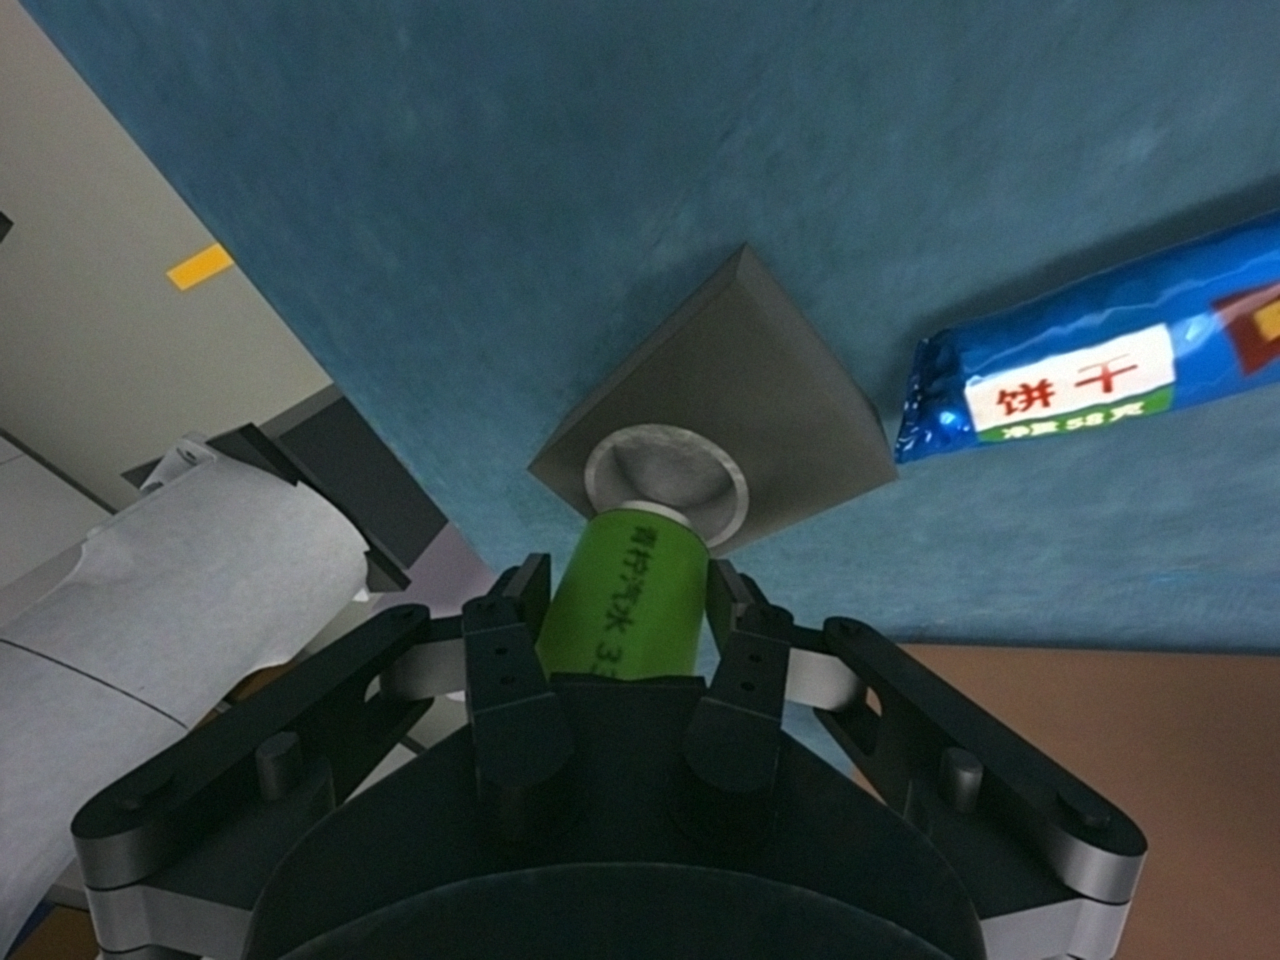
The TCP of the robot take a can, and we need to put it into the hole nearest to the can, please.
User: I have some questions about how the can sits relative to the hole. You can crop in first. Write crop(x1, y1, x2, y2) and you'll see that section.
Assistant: crop(460, 440, 890, 870)
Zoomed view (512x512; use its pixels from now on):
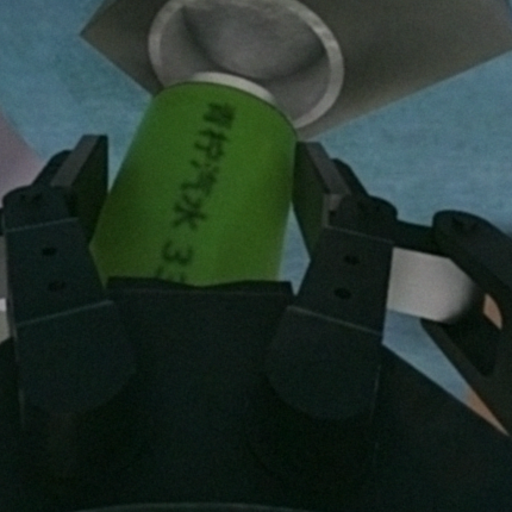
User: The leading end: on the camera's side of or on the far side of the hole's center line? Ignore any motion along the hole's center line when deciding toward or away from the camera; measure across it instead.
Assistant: far side
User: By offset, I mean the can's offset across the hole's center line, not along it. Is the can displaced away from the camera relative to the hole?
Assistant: Yes
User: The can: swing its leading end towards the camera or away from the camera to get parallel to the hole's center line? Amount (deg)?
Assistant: 5° away
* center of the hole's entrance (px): (242, 66)
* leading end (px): (224, 118)
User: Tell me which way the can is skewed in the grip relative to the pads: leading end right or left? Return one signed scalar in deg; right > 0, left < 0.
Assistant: 14
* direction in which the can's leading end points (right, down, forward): [0.24, -0.69, 0.68]
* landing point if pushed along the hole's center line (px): (228, 105)
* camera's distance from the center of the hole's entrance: 17.2 cm
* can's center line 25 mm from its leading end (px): (207, 179)
